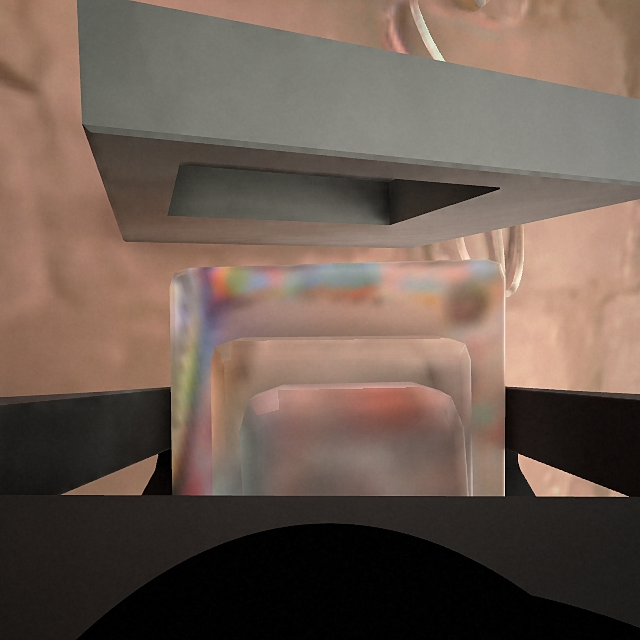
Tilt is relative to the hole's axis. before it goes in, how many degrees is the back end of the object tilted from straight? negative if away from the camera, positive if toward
+2°
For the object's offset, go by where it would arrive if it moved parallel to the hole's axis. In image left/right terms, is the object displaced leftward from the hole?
No
